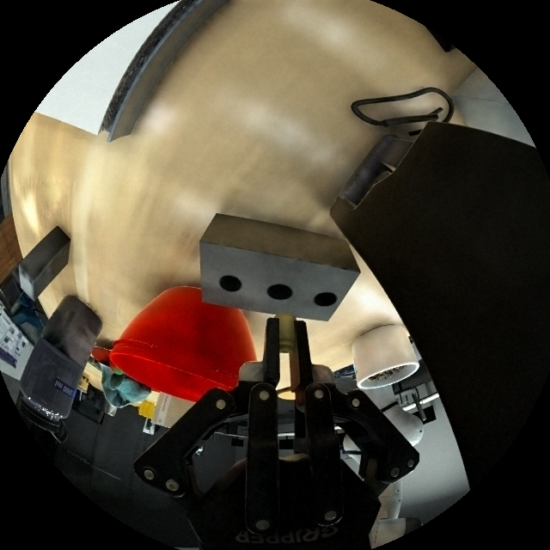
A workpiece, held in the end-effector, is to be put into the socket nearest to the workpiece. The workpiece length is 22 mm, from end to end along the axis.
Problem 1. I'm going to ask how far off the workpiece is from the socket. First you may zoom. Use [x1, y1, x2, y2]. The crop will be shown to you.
[220, 250, 340, 370]
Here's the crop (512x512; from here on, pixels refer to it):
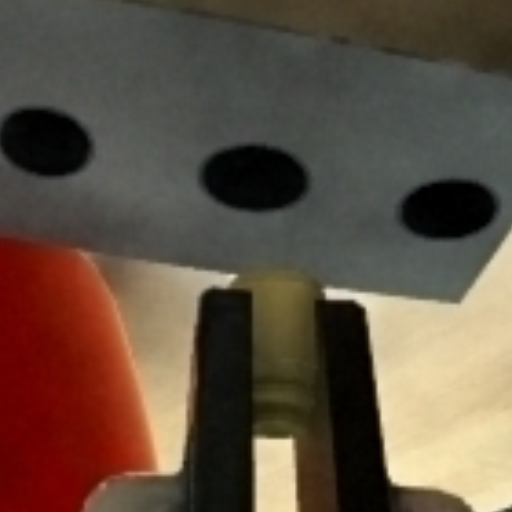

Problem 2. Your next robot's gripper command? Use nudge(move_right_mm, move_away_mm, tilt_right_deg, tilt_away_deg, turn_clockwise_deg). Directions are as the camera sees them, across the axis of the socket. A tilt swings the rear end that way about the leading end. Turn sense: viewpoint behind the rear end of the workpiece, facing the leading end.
nudge(-3.0, -8.6, 1, -8, 0)

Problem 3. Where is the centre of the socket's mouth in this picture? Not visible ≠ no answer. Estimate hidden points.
(254, 179)

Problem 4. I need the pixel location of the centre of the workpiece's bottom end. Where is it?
(276, 285)

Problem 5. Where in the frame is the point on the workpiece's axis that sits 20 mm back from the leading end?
(274, 418)

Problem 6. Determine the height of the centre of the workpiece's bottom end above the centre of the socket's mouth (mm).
12.5 mm

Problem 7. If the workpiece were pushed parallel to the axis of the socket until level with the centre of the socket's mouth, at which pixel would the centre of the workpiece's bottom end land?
(275, 218)
